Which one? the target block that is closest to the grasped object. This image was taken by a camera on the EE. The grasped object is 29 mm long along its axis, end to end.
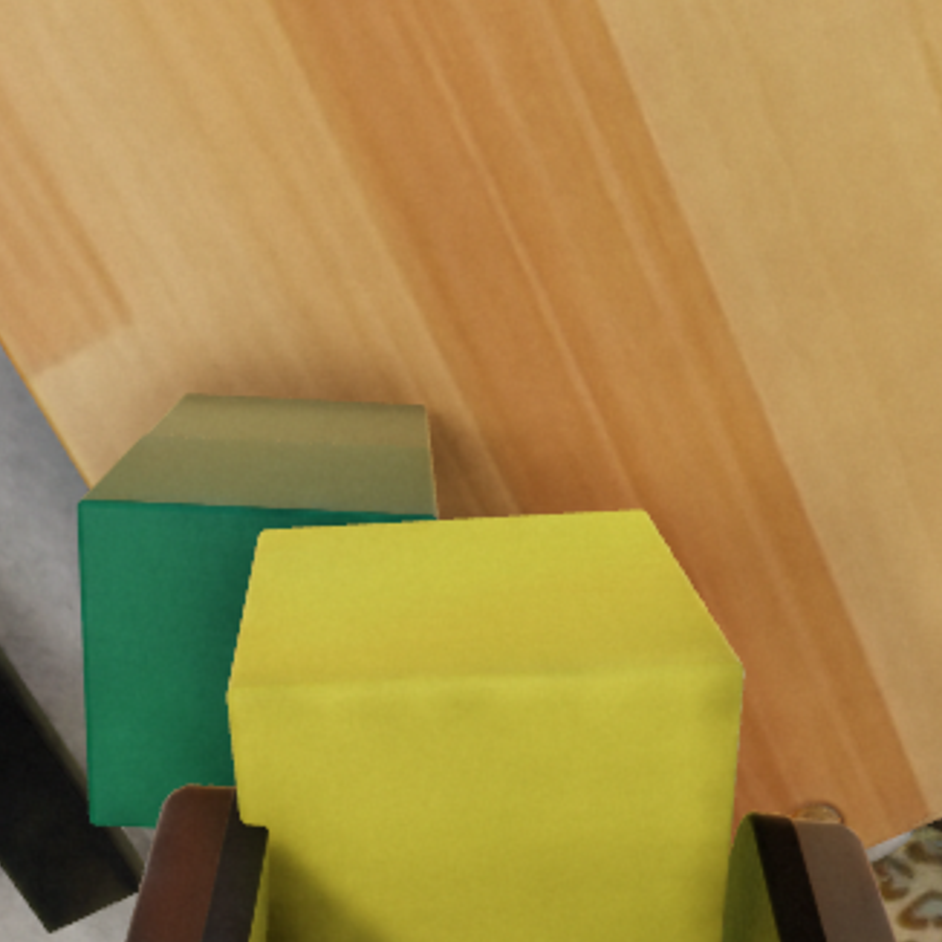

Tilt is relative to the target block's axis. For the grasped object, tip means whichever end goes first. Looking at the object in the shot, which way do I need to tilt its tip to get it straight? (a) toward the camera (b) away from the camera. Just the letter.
b

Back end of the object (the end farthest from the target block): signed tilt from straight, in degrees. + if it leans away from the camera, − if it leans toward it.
3.8°

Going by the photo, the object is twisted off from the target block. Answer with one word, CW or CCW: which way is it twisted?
CCW

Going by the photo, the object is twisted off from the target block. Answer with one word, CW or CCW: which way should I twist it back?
CW

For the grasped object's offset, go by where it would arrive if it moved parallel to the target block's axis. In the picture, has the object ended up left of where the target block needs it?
No

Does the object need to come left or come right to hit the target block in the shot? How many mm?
Left, 16.4 mm

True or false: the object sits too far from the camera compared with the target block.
False

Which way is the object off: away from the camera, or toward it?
toward

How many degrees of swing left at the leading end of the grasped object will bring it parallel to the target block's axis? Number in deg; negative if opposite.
-2.1

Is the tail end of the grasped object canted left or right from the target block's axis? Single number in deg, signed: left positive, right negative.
-2.1
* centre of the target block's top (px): (254, 680)
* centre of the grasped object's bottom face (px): (456, 691)
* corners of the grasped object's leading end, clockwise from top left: (258, 527), (647, 506), (633, 837), (287, 854)
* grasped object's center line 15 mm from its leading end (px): (470, 781)
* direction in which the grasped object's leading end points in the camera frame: [0.00, -0.45, 0.89]
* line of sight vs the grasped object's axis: 25.0°

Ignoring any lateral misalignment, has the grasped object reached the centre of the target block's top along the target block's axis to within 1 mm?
no
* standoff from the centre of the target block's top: 4.4 mm
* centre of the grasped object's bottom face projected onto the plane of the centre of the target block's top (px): (454, 672)
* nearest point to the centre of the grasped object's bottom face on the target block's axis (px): (249, 700)
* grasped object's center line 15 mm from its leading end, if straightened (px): (464, 767)
